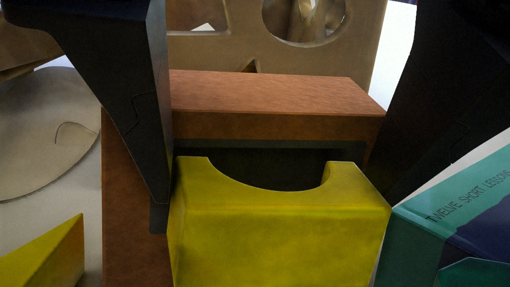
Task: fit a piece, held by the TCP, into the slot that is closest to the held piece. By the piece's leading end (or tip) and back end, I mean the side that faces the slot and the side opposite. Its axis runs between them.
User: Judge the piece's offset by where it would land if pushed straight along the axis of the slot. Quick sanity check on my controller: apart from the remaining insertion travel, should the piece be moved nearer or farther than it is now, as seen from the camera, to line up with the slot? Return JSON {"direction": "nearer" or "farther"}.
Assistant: {"direction": "farther"}

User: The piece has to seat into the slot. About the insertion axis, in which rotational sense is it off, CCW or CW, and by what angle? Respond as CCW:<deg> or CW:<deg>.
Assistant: CW:3
